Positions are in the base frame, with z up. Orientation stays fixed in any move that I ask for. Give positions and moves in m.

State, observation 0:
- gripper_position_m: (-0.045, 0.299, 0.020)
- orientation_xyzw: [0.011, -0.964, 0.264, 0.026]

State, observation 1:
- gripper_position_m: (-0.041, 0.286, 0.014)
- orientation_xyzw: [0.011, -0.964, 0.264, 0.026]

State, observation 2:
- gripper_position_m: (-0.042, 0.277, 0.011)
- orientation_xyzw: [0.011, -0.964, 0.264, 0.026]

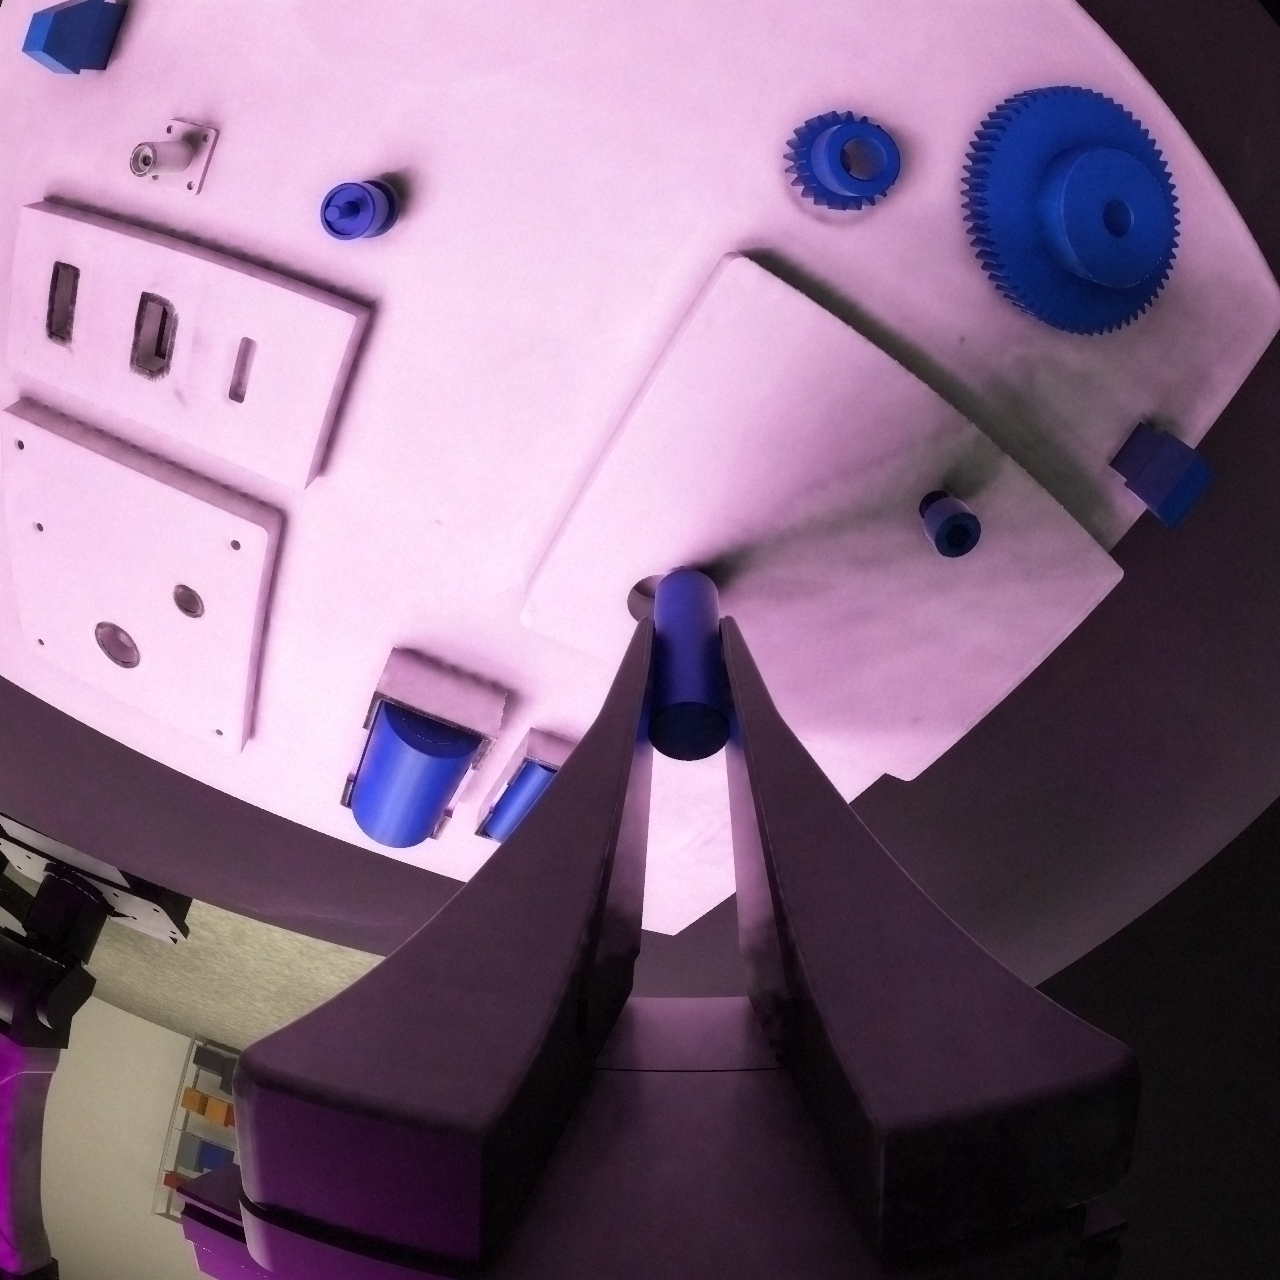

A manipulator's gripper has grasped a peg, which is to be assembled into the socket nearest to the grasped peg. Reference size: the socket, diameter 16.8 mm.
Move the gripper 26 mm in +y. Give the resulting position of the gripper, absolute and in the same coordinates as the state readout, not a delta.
(-0.042, 0.303, 0.011)

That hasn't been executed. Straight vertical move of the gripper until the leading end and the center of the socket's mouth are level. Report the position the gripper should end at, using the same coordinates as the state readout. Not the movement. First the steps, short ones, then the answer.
Now at (-0.042, 0.277, 0.011)
Move by (0.000, 0.000, -0.003)
x: -0.042 + 0.000 = -0.042
y: 0.277 + 0.000 = 0.277
z: 0.011 - 0.003 = 0.008
Answer: (-0.042, 0.277, 0.008)
